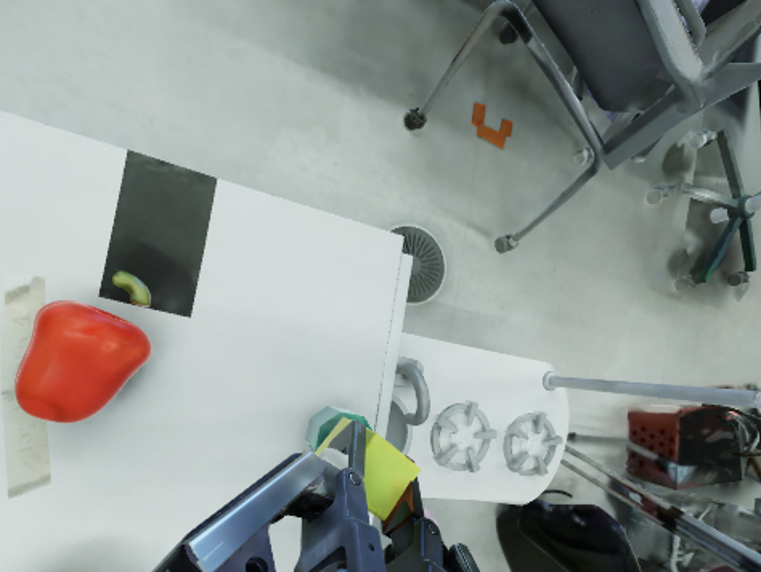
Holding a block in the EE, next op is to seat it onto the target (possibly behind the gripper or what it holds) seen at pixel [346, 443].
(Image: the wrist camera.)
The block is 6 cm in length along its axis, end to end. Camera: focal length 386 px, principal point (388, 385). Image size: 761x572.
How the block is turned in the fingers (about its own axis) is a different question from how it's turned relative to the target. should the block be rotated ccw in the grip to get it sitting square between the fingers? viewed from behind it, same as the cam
yes
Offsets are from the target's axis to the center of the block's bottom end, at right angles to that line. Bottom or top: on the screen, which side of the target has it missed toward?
bottom
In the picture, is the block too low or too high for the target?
It's too low in the picture.
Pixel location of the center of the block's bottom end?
(346, 450)
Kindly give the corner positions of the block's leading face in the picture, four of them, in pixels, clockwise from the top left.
(343, 416), (379, 445), (349, 485), (311, 456)
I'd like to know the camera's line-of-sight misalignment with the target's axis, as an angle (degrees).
18.7°
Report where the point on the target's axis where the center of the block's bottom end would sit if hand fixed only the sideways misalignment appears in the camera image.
(350, 446)
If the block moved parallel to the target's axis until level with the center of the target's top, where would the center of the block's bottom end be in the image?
(342, 447)
